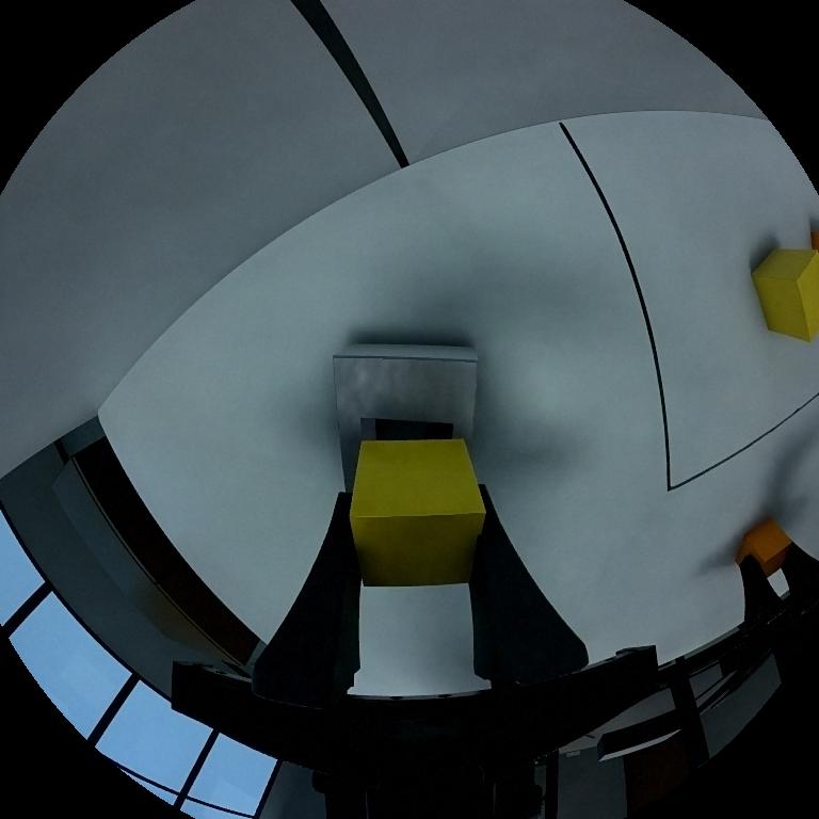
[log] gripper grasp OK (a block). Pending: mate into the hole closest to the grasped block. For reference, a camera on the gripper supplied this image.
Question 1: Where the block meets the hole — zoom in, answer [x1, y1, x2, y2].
[330, 350, 550, 570]
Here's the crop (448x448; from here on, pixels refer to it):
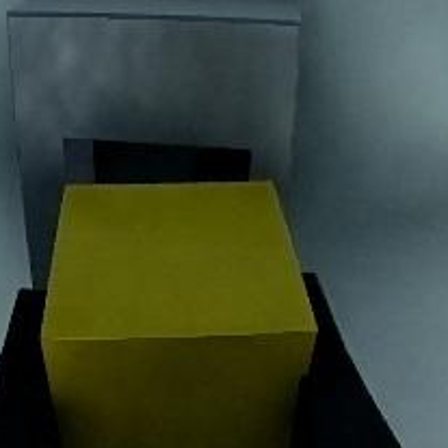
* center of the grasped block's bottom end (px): (168, 263)
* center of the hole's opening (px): (154, 227)
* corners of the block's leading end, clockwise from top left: (64, 184), (272, 180), (255, 326), (81, 330)
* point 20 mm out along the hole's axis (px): (137, 277)
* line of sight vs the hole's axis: 32.2°
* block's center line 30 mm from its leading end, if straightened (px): (141, 358)
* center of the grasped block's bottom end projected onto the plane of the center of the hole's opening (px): (178, 231)

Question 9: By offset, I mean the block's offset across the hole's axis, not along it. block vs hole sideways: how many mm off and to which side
5.3 mm, right

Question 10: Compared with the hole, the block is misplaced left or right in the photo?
Right

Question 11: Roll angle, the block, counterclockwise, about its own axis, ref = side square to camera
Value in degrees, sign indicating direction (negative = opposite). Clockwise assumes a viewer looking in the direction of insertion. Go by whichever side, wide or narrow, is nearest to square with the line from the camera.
-2.8

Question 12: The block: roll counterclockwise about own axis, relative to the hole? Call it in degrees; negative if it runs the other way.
-0.3

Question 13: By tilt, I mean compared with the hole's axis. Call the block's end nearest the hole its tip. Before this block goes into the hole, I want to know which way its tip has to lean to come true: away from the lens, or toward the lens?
Away from the lens

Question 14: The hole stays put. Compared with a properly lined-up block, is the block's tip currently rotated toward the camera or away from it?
The tip is rotated 3.5° toward the camera.
